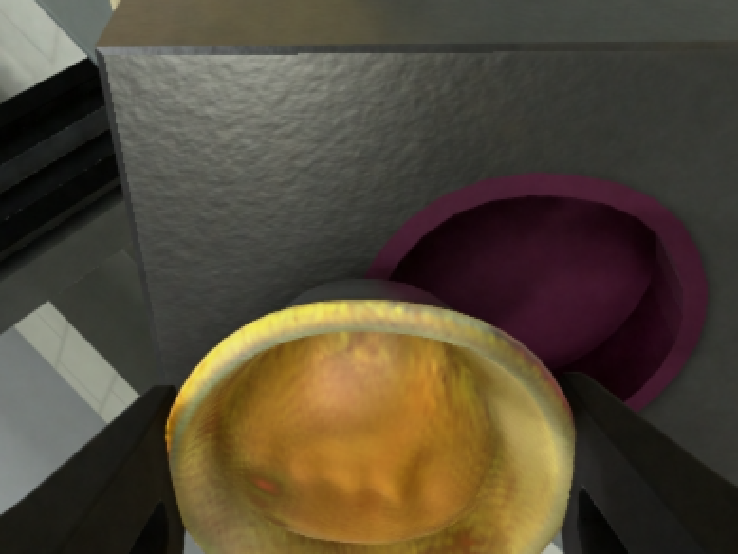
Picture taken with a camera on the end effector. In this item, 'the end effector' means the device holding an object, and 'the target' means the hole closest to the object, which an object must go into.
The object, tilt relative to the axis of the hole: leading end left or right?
Left
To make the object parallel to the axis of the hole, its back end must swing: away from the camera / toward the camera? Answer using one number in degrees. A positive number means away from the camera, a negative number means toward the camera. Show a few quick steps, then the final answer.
If it were straight, the object would be seen about 42° from end-on
It's seen about 36° from end-on
Its back end leans 42 - 36 = 6° toward the camera, so its leading end points away from the camera
Answer: +6
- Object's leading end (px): [364, 369]
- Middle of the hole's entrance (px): [525, 330]
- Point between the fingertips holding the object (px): [368, 415]
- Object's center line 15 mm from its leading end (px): [367, 437]
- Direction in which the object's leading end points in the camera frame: [-0.02, -0.56, 0.83]
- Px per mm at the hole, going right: 7.0
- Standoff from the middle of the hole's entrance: 3.8 mm
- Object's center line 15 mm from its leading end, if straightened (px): [366, 445]
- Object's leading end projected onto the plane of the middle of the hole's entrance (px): [364, 351]
